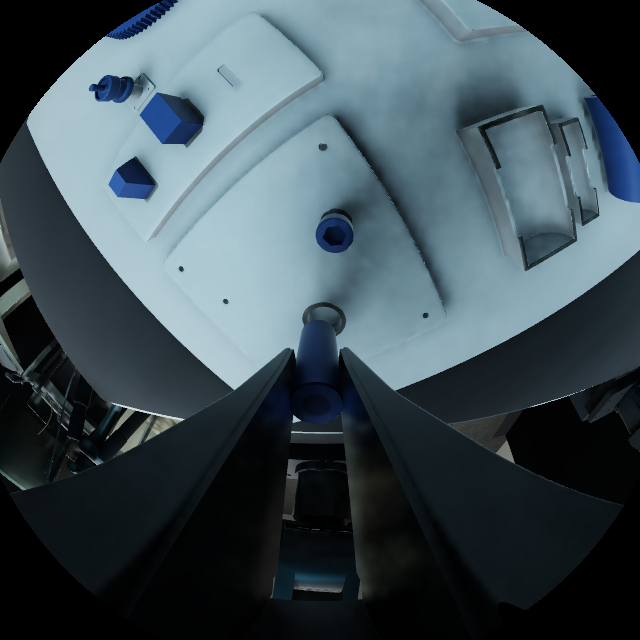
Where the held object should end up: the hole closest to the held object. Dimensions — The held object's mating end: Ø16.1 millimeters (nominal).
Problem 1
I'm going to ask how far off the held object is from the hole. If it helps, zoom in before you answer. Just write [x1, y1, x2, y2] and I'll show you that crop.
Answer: [220, 250, 430, 460]
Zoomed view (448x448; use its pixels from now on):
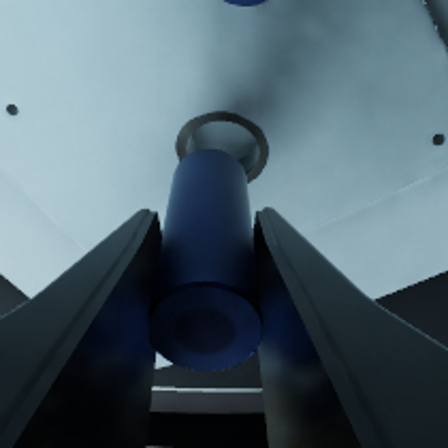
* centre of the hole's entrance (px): (222, 151)
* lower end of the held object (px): (209, 182)

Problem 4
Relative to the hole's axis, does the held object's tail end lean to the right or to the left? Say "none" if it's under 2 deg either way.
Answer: right

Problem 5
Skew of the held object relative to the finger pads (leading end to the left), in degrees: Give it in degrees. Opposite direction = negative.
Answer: 0
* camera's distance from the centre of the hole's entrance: 12.3 cm
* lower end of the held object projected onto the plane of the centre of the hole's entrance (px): (214, 150)
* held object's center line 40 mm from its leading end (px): (207, 291)
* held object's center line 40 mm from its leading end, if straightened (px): (185, 337)
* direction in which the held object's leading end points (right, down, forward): [0.00, -0.34, 0.94]
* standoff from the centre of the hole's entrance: 11.9 mm

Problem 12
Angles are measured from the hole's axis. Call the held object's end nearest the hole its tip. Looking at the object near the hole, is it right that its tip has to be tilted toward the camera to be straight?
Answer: Yes
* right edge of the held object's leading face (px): (246, 187)
